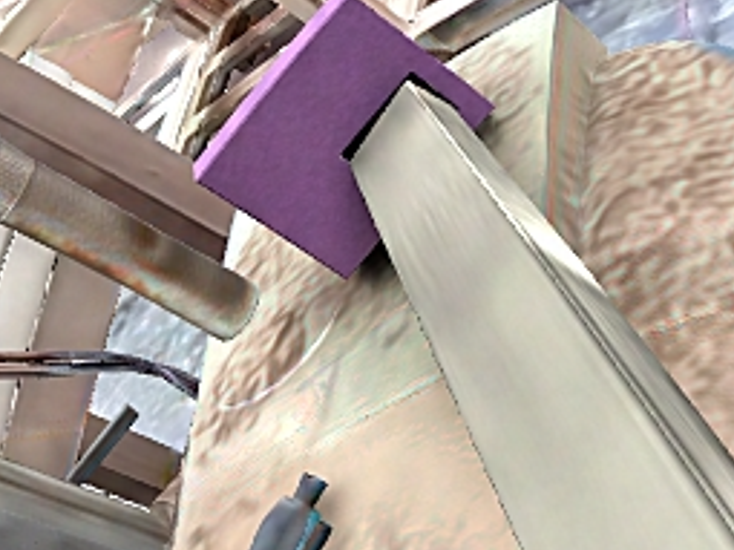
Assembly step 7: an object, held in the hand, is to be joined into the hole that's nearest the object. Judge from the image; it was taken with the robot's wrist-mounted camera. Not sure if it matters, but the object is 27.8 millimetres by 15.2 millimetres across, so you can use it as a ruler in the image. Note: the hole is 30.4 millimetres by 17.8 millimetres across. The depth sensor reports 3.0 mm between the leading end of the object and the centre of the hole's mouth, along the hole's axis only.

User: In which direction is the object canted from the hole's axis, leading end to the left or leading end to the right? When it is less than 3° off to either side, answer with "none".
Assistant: none

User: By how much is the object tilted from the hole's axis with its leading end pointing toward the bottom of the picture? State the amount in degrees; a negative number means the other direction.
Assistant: -4.3

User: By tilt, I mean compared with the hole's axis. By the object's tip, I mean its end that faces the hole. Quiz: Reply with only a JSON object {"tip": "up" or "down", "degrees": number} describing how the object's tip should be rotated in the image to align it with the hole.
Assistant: {"tip": "down", "degrees": 4.3}

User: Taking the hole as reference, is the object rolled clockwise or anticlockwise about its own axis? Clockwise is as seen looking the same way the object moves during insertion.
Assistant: anticlockwise
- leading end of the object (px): (399, 134)
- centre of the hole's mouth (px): (399, 131)
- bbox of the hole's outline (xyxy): [338, 70, 460, 192]
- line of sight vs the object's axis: 17.1°
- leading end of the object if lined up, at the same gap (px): (401, 133)
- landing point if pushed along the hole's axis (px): (397, 132)
